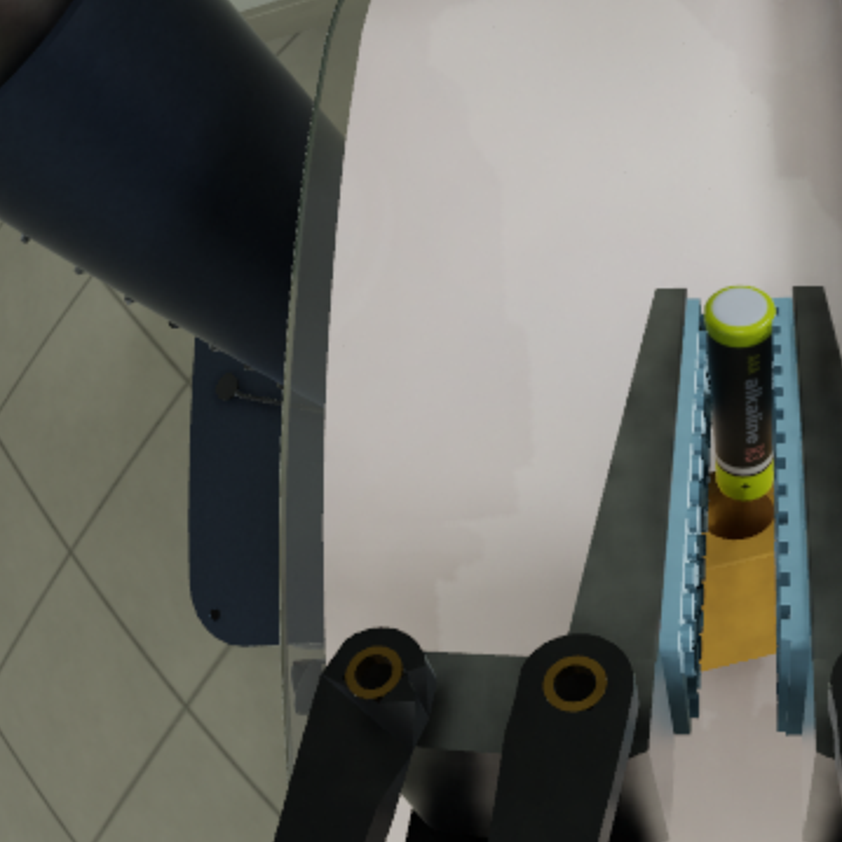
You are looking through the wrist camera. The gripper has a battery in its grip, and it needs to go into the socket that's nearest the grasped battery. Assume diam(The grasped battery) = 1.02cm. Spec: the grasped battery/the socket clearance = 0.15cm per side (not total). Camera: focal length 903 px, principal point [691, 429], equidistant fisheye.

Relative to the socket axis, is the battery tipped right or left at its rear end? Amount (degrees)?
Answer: 1 degree right
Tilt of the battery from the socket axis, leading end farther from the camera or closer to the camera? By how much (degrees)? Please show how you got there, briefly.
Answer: If it were straight, the battery would be seen about 47° from end-on
It's seen about 35° from end-on
Its rear end leans 47 - 35 = 12° closer to the camera, so its leading end points farther from the camera
Answer: 12 degrees farther
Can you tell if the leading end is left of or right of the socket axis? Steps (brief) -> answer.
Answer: Leading end at [744, 482], socket at [737, 512]
Gap along the axis ≈ 1.0 mm
Pushed straight in, it lands at [745, 486]
Its miss has a component of 9.7 px right
Scale that way ≈ 5.58 px/mm
Offset = 9.7 / 5.58 = 1.7 mm
Answer: Right
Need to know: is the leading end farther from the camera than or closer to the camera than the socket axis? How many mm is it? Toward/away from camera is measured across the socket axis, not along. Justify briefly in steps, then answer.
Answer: Leading end at [744, 482], socket at [737, 512]
Gap along the axis ≈ 1.0 mm
Pushed straight in, it lands at [745, 486]
Its miss has a component of 25.5 px farther from the camera
Scale that way ≈ 3.9 px/mm
Offset = 25.5 / 3.9 = 6.5 mm
Answer: 6.5 mm farther
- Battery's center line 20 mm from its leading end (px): [743, 412]
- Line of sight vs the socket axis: 45 degrees
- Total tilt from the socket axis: 12 degrees
